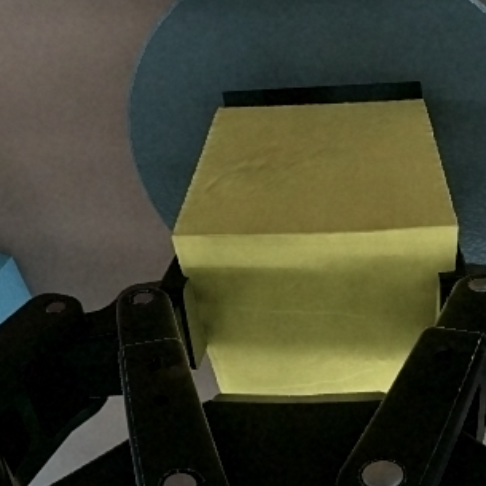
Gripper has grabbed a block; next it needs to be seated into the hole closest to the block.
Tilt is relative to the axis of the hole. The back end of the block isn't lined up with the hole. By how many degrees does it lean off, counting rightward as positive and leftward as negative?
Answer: +9°
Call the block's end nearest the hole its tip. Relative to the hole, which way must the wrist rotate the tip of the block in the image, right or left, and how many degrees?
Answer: Right, 9 degrees
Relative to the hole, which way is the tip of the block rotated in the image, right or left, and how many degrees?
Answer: Left, 9 degrees
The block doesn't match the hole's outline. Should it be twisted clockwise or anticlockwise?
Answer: anticlockwise
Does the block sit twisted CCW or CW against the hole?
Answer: It sits twisted 5° CW.
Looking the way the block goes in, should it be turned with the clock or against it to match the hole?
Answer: Against it
